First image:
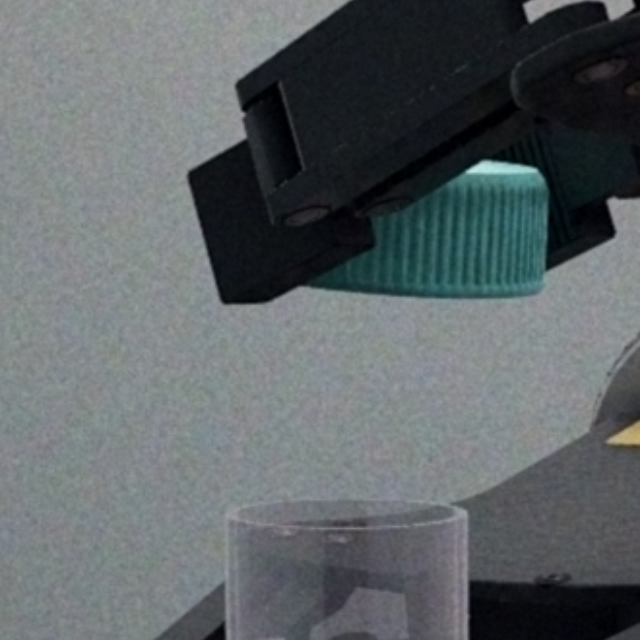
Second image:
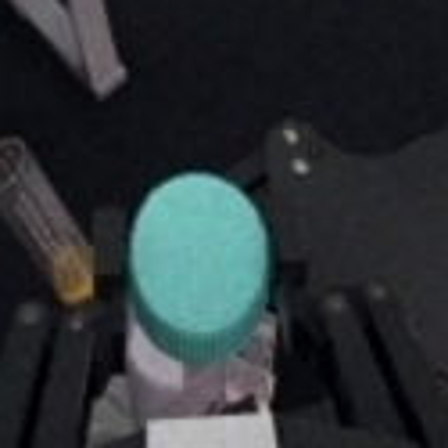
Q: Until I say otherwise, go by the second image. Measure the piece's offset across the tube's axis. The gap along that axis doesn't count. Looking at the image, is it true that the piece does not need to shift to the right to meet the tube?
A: Yes

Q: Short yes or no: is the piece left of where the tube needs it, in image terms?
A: No

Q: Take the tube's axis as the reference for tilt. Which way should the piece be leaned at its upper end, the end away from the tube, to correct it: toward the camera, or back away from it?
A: Back away from it

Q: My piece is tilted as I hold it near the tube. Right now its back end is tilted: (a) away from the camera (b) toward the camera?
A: b

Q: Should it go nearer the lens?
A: No

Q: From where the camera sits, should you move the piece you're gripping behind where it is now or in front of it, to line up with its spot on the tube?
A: Behind

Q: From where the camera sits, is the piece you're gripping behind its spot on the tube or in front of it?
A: In front
